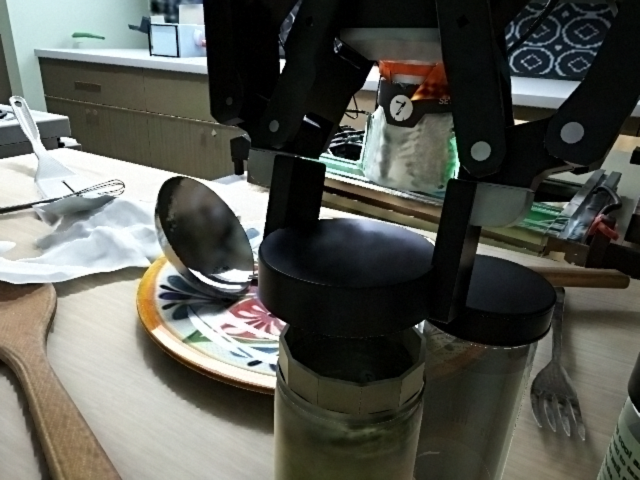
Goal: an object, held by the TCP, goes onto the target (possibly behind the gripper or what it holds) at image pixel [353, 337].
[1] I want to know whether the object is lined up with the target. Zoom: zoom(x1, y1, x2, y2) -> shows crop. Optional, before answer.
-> zoom(160, 190, 450, 480)
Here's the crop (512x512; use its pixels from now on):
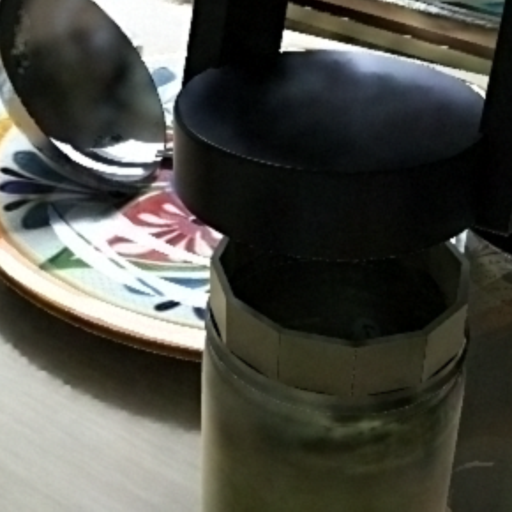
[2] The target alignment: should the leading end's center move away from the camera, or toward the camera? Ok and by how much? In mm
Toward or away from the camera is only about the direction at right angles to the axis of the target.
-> away, 1.6 mm
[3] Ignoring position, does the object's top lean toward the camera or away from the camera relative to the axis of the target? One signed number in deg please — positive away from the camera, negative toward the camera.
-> 1
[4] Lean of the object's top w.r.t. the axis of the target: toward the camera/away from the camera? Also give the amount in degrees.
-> away, 1°
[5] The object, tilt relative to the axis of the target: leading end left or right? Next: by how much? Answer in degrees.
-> right, 1°
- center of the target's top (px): (341, 260)
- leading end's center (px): (330, 175)
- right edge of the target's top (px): (472, 273)
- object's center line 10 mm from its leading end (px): (332, 119)
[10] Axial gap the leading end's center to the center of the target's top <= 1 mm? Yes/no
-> no
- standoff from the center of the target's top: 17.4 mm
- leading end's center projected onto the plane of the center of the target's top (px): (323, 264)
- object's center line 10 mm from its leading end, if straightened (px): (334, 119)
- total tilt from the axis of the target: 2°
